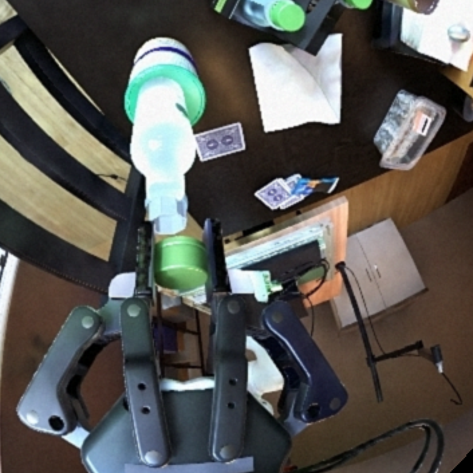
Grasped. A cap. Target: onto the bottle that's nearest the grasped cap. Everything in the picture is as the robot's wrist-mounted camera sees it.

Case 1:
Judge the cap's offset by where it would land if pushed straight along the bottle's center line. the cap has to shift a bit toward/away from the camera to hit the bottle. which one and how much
away, 4.8 mm

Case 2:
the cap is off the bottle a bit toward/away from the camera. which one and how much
toward, 4.8 mm

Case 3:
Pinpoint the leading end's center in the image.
(179, 251)

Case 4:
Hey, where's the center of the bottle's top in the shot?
(167, 224)

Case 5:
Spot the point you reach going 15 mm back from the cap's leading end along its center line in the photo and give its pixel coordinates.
(180, 278)

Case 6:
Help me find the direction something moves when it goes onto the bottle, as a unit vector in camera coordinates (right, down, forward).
[-0.09, -0.77, 0.64]

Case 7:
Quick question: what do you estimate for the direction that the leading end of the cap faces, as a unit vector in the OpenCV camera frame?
[-0.03, -0.76, 0.65]

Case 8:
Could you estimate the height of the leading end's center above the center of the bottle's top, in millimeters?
20.9 mm

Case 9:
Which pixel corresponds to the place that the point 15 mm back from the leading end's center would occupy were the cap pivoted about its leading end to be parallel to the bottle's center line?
(182, 278)

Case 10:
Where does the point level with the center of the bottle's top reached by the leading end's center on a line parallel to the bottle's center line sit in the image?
(176, 218)
